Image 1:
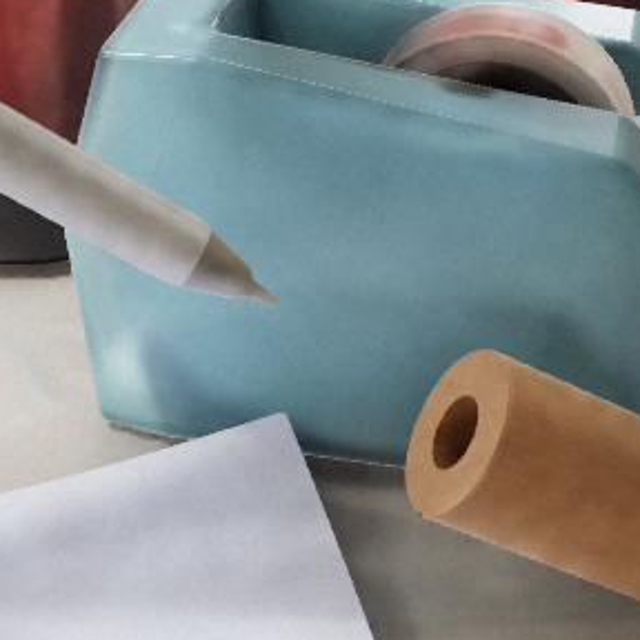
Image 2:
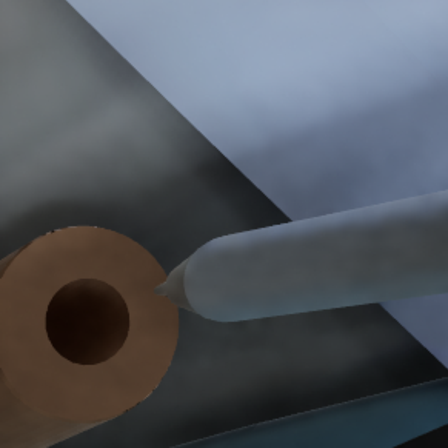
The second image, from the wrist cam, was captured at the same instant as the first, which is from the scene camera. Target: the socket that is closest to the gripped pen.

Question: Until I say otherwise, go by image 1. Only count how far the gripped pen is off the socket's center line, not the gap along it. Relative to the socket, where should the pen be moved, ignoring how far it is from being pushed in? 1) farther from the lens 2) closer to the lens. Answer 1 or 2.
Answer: 1
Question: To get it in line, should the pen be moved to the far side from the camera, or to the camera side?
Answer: To the far side from the camera, 5.0 mm.
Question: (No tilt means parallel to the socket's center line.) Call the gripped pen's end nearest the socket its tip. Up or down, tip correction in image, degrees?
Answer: Up 6°
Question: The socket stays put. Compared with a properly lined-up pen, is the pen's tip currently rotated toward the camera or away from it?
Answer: The tip is rotated 8° toward the camera.
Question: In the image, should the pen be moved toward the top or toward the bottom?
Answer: Bottom
